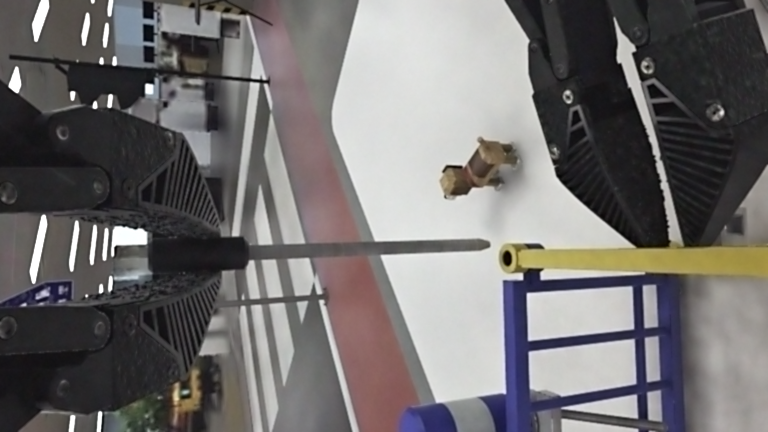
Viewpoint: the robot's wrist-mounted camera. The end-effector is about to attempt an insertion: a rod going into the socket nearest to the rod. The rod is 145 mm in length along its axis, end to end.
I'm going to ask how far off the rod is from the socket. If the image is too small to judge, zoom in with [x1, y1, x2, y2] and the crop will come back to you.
[430, 190, 530, 290]
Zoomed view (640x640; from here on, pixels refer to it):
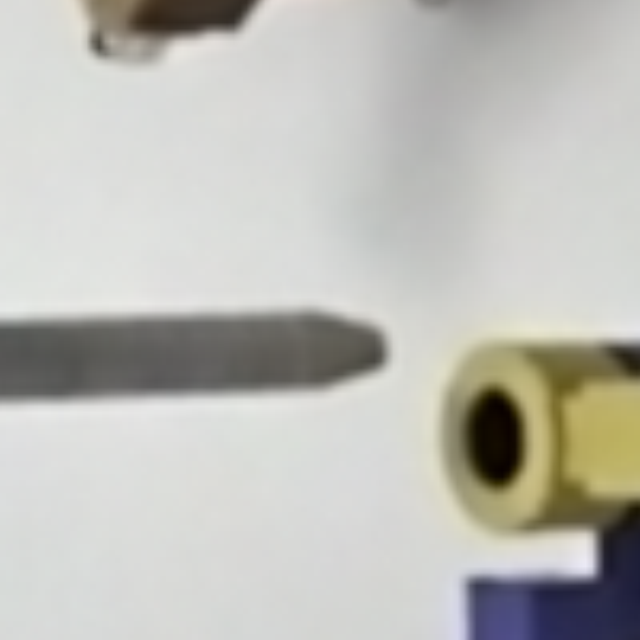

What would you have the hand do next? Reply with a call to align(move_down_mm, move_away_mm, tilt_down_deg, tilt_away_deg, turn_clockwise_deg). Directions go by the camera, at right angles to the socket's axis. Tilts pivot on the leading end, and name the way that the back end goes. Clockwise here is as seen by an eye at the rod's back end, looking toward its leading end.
align(6.7, -4.8, -1, -1, 0)

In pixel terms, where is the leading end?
(375, 348)

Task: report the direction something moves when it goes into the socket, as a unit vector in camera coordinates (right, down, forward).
[0.92, 0.00, 0.40]

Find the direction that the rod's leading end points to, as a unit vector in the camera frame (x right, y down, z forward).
[0.92, -0.01, 0.39]

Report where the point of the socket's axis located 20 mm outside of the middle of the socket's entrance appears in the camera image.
(257, 446)

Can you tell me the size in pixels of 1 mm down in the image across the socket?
13.9

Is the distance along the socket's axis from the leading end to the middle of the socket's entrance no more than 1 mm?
No

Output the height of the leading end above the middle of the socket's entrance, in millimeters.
6.5 mm

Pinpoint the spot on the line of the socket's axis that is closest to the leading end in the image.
(418, 440)

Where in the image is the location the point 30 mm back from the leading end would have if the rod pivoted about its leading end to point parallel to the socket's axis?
(11, 356)

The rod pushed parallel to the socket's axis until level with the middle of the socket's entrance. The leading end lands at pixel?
(450, 347)
